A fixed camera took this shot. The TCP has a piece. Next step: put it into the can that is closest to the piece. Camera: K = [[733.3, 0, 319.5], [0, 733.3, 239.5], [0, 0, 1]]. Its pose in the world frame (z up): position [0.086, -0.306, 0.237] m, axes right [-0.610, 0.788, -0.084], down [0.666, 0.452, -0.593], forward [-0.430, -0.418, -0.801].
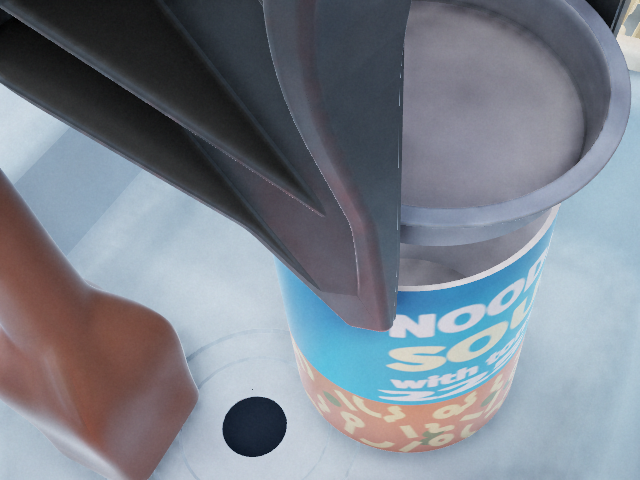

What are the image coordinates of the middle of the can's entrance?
[407, 163]
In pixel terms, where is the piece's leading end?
[424, 110]
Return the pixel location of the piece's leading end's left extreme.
[266, 100]
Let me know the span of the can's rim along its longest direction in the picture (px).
297
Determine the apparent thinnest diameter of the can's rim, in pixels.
218
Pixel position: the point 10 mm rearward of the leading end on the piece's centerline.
[431, 71]
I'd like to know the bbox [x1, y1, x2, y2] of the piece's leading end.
[266, 3, 586, 246]
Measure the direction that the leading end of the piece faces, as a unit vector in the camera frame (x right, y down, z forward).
[0.01, 0.53, 0.85]
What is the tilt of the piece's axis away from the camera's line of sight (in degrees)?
43
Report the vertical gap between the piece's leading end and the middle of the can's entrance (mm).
16.1
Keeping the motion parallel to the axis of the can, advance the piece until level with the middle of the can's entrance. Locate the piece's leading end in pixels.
[422, 169]
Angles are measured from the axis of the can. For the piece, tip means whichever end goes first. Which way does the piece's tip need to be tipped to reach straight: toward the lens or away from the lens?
Toward the lens, by 4°.
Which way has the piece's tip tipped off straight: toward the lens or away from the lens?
Away from the lens, by 4°.
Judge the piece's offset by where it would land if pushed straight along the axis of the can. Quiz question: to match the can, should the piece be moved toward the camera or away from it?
Away from it
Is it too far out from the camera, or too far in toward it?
Too far in toward the camera, 1.5 mm.
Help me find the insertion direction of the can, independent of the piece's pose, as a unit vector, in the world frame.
[0.00, 0.00, -1.00]
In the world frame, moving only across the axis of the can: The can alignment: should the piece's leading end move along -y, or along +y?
-y
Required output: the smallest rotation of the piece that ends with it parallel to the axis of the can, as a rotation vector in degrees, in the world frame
[6, -1, 0]
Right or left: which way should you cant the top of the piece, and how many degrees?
Left, 5 degrees
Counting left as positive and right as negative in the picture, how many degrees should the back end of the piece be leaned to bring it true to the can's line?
5°
